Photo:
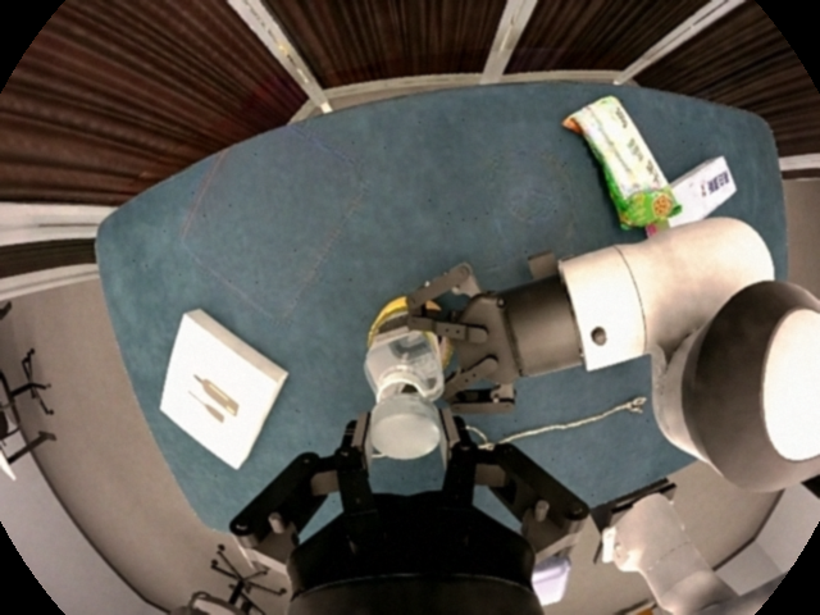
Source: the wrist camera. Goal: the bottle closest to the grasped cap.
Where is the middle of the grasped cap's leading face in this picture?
[404, 417]

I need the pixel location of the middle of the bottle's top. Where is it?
[401, 401]

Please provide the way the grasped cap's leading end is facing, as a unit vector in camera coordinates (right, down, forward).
[-0.05, -0.44, 0.90]

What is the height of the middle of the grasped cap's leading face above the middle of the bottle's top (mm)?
30.9 mm

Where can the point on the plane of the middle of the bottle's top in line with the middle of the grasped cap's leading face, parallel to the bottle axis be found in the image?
[407, 394]

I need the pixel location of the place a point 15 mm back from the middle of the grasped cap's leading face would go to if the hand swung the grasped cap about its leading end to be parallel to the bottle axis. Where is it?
[403, 430]

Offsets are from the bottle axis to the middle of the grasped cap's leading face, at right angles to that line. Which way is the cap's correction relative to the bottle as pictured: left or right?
Left

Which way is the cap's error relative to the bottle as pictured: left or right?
Right

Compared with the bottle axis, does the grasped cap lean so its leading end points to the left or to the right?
left

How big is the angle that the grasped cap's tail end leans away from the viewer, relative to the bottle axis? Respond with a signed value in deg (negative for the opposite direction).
14

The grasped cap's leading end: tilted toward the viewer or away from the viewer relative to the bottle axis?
toward

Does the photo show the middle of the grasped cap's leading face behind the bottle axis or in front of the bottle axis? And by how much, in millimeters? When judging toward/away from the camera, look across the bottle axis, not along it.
in front, 6.4 mm

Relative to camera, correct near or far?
Far
